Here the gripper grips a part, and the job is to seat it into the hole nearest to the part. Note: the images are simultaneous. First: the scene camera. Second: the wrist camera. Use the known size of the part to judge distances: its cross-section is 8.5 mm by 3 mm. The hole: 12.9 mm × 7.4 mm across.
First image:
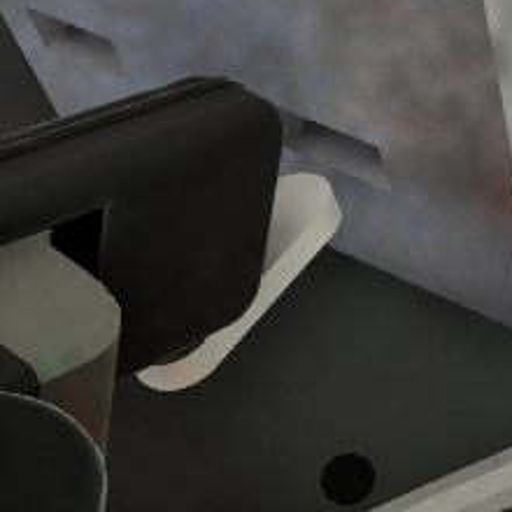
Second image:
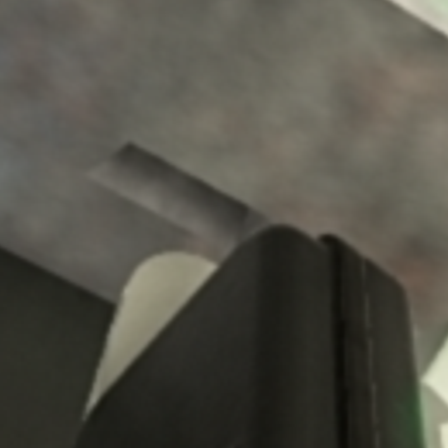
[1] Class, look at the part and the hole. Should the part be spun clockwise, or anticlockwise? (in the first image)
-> clockwise
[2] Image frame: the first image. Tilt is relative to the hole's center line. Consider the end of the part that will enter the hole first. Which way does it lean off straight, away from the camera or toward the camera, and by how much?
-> Away from the camera, 8°
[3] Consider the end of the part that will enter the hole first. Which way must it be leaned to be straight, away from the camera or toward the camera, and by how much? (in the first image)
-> Toward the camera, 8°
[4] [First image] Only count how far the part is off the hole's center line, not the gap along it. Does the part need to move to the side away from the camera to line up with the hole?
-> Yes
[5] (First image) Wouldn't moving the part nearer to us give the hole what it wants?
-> No
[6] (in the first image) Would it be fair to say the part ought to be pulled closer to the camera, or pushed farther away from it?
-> pushed
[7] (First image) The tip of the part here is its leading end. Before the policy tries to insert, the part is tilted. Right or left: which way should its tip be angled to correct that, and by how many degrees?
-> Left, 6 degrees
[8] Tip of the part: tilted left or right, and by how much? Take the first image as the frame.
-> Right by 6°
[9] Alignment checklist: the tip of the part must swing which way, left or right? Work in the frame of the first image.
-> left
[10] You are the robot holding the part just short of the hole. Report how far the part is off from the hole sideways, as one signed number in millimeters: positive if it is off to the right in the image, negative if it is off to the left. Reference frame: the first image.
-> +1 mm
